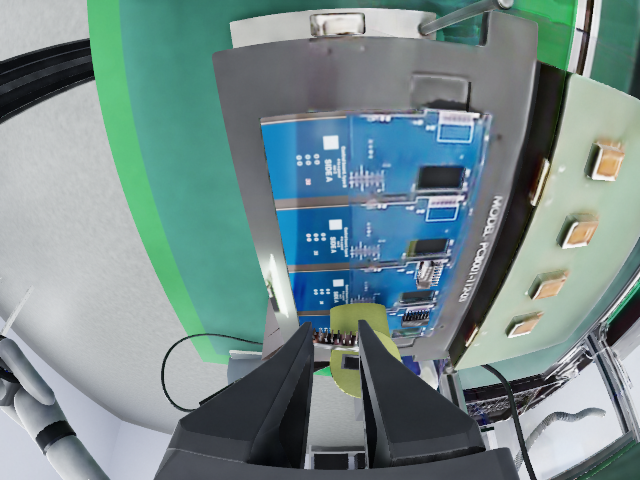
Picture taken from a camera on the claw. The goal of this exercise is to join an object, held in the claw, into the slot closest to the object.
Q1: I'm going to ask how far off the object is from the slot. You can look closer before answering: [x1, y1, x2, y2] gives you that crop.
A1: [260, 270, 410, 420]
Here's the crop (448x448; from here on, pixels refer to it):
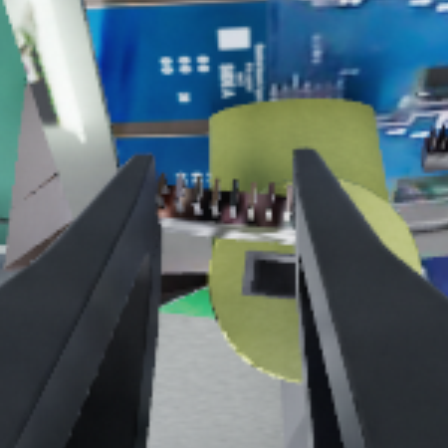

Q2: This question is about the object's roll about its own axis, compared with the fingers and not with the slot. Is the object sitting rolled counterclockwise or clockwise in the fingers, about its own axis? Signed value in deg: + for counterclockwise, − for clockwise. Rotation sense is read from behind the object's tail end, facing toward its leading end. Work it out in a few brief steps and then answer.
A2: Across its leading end, its midline runs from (161, 215) to (295, 228)
Square in the fingers, that would run from (160, 224) to (296, 220)
So it's rolled about 7° clockwise
So: -7

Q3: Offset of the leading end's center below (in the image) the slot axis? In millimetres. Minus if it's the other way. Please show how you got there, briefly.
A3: Leading end at (228, 222), slot at (316, 278)
Gap along the axis ≈ 27.8 mm
Pushed straight in, it lands at (229, 247)
Its miss has a component of 34.0 px toward the top of the picture
Scale that way ≈ 5.34 px/mm
Offset = 34.0 / 5.34 = 6.4 mm
So: -6.4

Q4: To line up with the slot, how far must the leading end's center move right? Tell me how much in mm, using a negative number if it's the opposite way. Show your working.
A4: Leading end at (228, 222), slot at (316, 278)
Gap along the axis ≈ 27.8 mm
Pushed straight in, it lands at (229, 247)
Its miss has a component of 85.9 px left
Scale that way ≈ 5.52 px/mm
Offset = 85.9 / 5.52 = 15.6 mm
So: 15.6

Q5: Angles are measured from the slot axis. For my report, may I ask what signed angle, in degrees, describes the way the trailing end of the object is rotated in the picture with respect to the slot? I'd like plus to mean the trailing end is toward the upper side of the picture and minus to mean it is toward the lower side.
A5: +6°

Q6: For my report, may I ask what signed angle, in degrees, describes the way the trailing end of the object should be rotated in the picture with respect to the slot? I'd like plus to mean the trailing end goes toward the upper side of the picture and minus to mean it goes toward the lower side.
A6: -6°

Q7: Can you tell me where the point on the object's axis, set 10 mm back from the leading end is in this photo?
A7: (225, 204)

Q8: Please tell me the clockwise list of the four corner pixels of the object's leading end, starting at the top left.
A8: (163, 200), (297, 213), (294, 244), (158, 231)

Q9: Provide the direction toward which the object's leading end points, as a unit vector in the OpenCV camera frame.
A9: [0.09, 0.59, 0.80]

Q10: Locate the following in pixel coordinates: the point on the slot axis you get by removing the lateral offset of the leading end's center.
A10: (332, 259)

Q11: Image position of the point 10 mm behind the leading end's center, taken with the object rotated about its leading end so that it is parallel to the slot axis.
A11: (227, 211)
